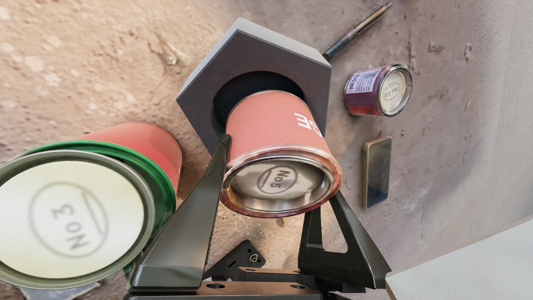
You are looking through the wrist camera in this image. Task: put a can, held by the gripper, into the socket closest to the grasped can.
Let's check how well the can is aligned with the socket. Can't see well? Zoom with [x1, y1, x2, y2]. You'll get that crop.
[110, 10, 360, 260]
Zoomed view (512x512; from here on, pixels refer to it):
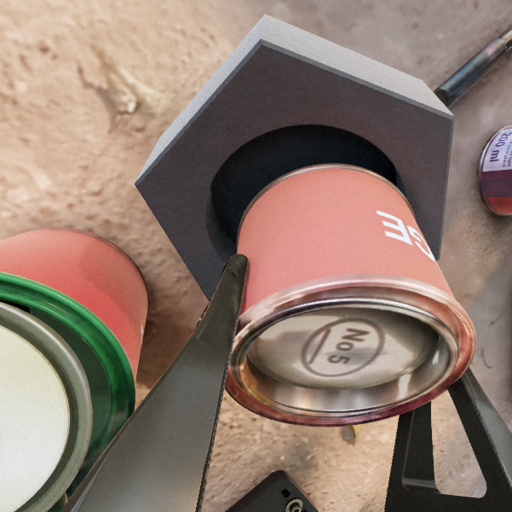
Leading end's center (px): (327, 249)
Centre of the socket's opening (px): (307, 227)
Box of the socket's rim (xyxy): [205, 124, 406, 295]
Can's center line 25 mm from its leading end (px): (332, 288)
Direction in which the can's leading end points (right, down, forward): [-0.06, -0.69, 0.72]
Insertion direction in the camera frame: [-0.08, -0.72, 0.69]
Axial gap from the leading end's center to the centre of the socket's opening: 2.0 mm
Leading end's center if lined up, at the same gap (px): (308, 230)
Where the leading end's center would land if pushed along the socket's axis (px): (326, 246)
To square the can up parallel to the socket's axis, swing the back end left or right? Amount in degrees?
1 degree right
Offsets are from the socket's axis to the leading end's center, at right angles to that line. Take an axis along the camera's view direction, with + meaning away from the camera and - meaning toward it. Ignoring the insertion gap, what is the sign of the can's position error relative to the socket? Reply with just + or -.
+
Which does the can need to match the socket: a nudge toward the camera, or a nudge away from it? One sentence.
It needs a nudge toward the camera.
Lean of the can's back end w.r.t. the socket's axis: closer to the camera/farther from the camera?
Closer
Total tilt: 3 degrees
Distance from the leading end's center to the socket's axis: 13.9 mm
